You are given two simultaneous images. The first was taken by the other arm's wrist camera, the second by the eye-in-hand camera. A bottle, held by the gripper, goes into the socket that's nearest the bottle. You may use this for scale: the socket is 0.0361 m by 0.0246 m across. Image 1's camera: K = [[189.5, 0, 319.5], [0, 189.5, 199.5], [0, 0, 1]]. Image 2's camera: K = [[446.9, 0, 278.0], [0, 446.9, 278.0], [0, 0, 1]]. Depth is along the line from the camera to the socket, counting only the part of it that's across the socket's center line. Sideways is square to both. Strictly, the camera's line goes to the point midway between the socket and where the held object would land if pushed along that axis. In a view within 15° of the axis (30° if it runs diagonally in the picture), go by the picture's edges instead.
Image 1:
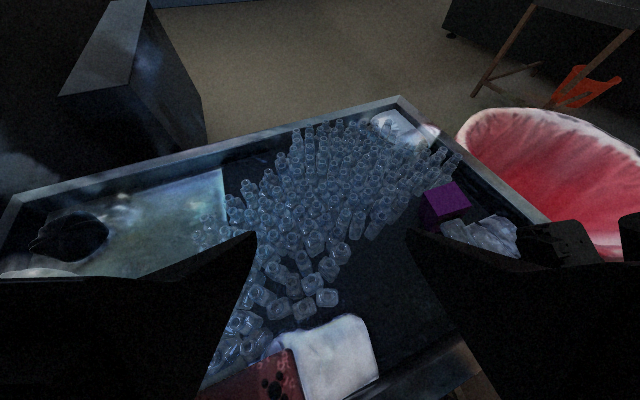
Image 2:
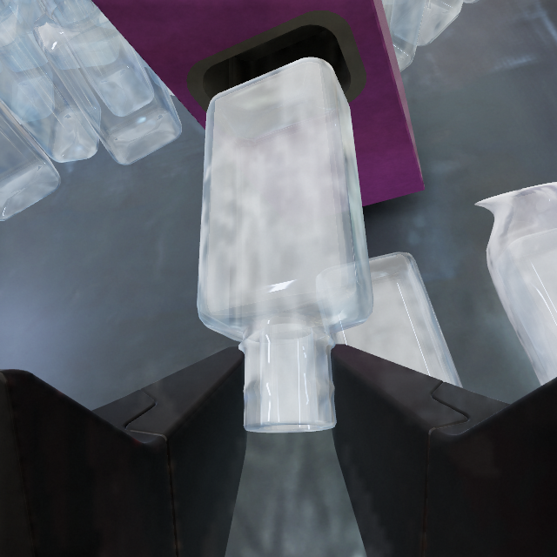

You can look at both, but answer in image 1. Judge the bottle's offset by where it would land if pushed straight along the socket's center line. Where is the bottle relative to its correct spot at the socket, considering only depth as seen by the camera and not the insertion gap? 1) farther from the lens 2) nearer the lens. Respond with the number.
1
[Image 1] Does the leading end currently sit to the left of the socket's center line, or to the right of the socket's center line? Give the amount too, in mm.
left, 2.1 mm
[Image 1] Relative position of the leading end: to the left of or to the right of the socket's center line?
left
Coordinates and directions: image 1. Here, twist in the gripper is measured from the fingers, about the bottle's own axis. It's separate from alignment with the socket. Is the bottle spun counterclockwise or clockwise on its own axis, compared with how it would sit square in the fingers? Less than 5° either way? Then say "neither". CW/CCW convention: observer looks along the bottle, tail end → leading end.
counterclockwise
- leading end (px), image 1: (449, 222)
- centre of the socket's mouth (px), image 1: (449, 219)
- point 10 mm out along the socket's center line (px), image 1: (452, 224)
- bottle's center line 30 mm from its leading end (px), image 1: (458, 237)
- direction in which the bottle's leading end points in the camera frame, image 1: [-0.20, -0.83, 0.53]
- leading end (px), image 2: (277, 104)
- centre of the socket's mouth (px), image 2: (277, 84)
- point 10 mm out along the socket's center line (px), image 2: (278, 113)
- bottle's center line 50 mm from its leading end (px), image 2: (284, 277)
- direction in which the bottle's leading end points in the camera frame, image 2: [-0.03, -0.91, 0.41]
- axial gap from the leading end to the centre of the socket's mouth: 3.8 mm
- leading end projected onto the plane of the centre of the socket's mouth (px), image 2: (277, 93)
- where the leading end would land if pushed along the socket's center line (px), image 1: (448, 220)
